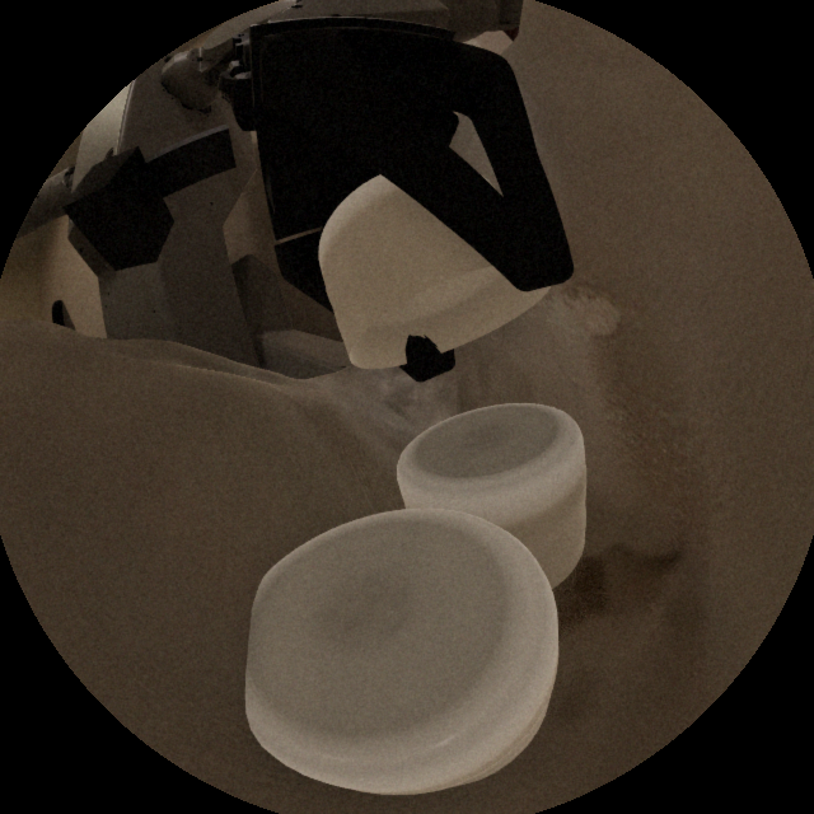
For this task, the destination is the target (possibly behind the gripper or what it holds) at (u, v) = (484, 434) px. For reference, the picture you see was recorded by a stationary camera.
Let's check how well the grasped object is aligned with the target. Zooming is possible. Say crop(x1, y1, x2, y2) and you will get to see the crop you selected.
crop(310, 140, 740, 570)
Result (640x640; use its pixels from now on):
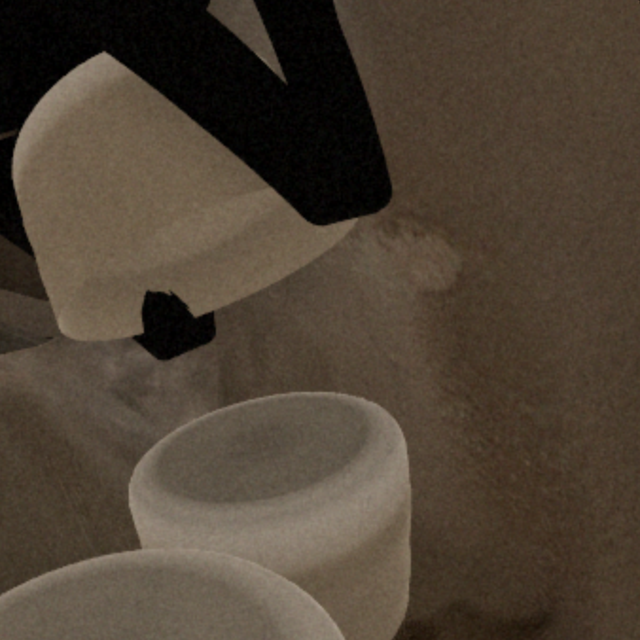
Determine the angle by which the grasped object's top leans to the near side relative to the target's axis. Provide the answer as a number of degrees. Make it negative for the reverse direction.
-17
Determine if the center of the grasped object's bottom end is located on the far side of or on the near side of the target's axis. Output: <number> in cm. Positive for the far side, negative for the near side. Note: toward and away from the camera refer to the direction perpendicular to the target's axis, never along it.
-0.1
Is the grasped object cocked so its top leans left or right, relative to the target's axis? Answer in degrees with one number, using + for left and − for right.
8
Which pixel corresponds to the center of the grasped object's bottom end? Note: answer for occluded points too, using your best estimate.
(215, 275)
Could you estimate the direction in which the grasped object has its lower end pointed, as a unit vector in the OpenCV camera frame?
[0.36, 0.93, -0.07]
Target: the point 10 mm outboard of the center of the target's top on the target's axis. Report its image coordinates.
(246, 387)
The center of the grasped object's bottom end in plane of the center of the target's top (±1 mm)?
no
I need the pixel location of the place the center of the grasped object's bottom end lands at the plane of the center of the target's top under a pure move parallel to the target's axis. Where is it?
(258, 440)
